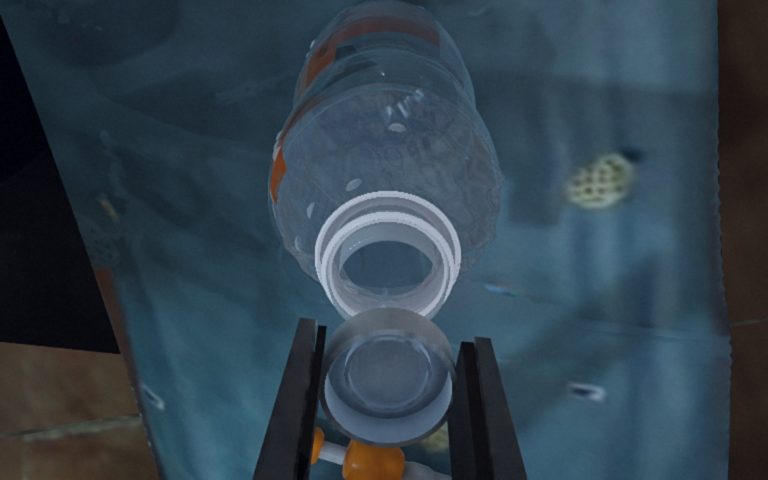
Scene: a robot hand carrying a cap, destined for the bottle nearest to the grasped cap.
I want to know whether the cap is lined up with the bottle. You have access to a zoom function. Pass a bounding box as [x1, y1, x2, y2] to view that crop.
[190, 60, 610, 480]
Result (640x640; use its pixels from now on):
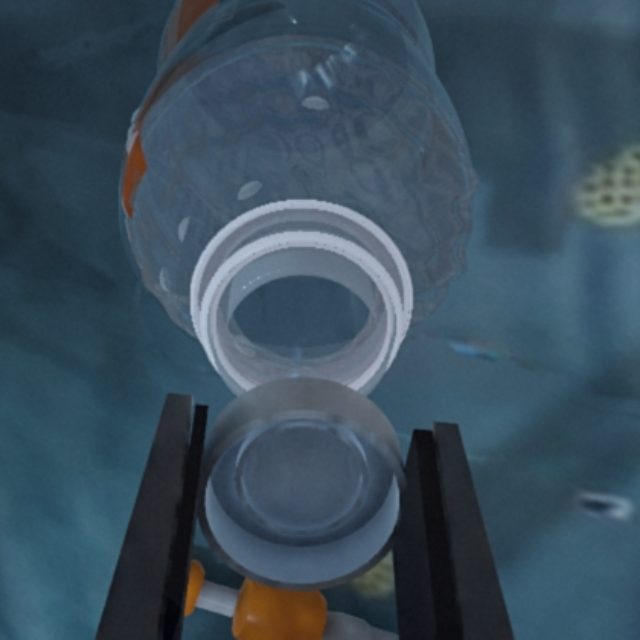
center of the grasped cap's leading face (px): (301, 463)
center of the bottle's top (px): (302, 344)
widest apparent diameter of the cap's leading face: 200 px
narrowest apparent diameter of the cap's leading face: 172 px
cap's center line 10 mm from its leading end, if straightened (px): (301, 499)
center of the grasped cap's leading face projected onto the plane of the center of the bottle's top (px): (301, 445)
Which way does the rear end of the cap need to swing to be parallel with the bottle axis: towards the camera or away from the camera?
away
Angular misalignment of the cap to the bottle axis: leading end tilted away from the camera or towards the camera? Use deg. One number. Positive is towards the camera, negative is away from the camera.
-4
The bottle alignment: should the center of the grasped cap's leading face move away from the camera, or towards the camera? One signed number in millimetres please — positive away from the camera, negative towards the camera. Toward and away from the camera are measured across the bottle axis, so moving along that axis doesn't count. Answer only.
-20
